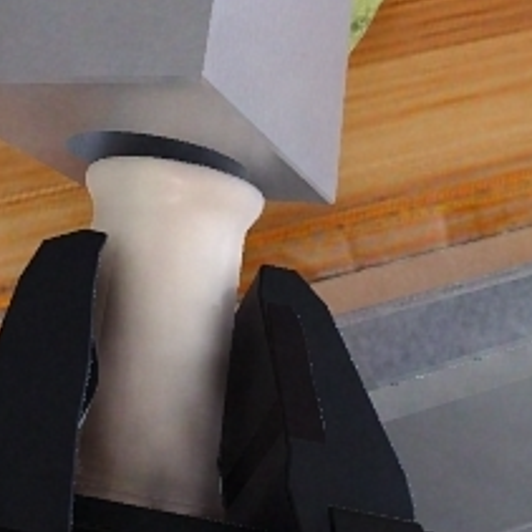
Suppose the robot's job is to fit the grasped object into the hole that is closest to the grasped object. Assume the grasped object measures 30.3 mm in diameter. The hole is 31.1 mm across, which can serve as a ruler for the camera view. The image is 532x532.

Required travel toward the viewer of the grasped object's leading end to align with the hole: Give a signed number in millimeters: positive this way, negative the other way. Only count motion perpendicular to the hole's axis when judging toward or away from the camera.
4
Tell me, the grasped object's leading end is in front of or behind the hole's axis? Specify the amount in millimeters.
4 mm behind
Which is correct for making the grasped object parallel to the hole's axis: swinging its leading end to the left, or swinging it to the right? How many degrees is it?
0°
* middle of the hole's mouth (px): (155, 161)
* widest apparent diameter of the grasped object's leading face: 178 px
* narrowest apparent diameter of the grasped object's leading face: 41 px
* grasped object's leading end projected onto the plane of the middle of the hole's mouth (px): (176, 170)
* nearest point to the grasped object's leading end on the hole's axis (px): (153, 172)
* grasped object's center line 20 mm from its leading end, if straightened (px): (156, 299)
